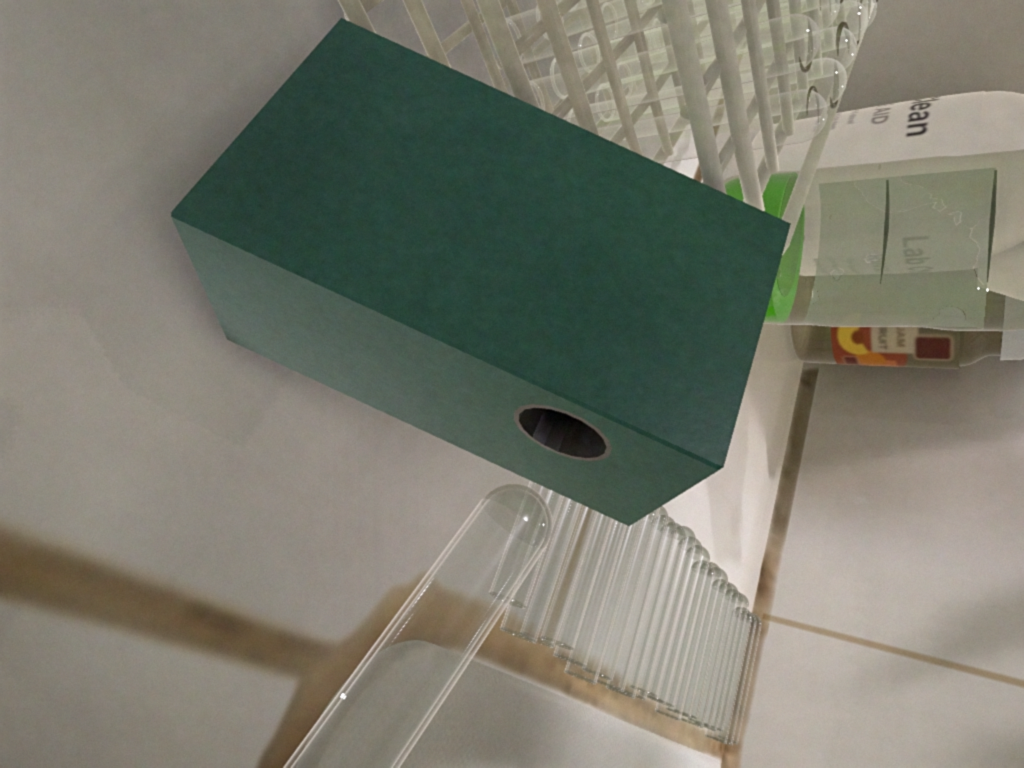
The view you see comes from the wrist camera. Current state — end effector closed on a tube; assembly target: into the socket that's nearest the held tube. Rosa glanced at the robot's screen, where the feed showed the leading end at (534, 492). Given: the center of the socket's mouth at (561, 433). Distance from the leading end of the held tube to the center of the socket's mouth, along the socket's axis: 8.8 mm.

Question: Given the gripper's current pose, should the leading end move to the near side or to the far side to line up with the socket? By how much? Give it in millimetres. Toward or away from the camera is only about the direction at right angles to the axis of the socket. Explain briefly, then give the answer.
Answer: Leading end at (534, 492), socket at (561, 433)
Gap along the axis ≈ 8.8 mm
Pushed straight in, it lands at (555, 441)
Its miss has a component of 9.4 px to the far side
Scale that way ≈ 2.67 px/mm
Offset = 9.4 / 2.67 = 3.5 mm
So: 3.5 mm to the near side

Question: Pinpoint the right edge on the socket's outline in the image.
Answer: (605, 452)

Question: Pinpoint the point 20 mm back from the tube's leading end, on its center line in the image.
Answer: (452, 609)

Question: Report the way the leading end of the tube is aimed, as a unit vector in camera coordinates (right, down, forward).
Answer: [0.57, -0.72, 0.41]

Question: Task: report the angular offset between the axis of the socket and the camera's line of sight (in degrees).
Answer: 66

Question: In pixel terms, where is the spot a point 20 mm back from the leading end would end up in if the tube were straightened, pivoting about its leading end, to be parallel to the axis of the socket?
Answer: (479, 625)

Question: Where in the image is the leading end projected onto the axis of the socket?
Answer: (540, 486)
